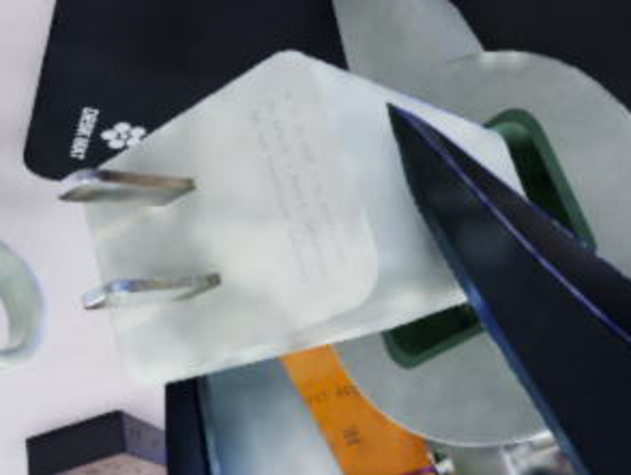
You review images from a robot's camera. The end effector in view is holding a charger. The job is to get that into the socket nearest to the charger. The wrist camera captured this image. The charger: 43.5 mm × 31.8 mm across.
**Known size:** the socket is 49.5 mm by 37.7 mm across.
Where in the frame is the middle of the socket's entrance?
(458, 239)

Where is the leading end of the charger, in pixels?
(434, 232)

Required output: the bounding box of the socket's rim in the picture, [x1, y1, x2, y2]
[355, 110, 593, 363]

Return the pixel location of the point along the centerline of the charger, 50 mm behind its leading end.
(289, 229)

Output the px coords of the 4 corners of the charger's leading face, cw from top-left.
(331, 202), (499, 120), (556, 268), (374, 335)

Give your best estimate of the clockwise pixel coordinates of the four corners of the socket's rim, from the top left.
(355, 221), (518, 110), (593, 262), (401, 363)

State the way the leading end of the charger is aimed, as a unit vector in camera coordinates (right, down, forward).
[0.47, 0.02, 0.88]

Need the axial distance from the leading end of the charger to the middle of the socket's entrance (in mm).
9.4 mm

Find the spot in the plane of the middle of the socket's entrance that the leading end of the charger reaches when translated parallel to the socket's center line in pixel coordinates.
(457, 239)

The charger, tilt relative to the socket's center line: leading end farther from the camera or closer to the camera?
Farther

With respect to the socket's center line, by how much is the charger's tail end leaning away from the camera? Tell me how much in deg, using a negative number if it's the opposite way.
-11

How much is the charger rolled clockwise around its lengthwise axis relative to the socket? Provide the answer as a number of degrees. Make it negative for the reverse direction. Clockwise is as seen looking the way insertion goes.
7

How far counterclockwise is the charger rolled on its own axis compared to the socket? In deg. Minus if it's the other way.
-7

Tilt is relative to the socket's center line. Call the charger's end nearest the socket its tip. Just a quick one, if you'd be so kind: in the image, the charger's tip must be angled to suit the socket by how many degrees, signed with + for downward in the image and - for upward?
+7°

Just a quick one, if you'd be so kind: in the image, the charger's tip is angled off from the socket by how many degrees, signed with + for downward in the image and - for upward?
-7°

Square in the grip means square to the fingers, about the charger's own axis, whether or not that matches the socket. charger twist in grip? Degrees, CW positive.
+10°
